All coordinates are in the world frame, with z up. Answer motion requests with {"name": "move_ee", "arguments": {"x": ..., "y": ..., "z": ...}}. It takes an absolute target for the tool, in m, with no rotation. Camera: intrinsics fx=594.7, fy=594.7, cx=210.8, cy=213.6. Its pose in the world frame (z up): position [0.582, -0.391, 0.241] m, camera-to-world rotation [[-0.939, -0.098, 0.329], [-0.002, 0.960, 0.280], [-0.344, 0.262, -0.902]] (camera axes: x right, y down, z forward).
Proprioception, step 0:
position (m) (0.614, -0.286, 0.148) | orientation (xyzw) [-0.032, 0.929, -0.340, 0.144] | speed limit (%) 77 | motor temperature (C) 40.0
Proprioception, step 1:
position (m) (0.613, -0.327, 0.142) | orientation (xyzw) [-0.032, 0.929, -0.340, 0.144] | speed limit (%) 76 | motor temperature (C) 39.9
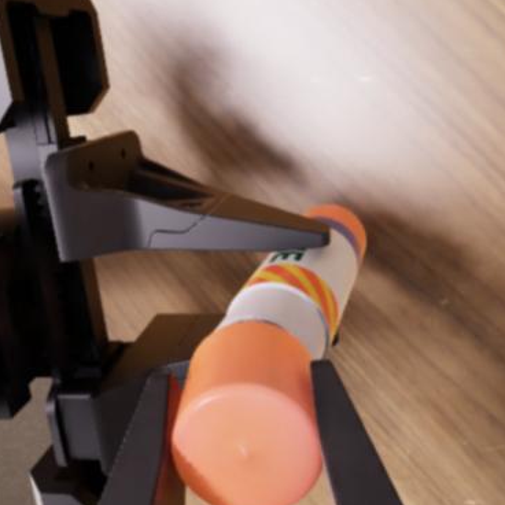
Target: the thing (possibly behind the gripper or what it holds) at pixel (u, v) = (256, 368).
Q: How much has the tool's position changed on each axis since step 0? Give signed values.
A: (-0.001, -0.041, -0.006)
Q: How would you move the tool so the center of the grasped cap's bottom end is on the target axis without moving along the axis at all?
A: {"name": "move_ee", "arguments": {"x": 0.613, "y": -0.327, "z": 0.142}}
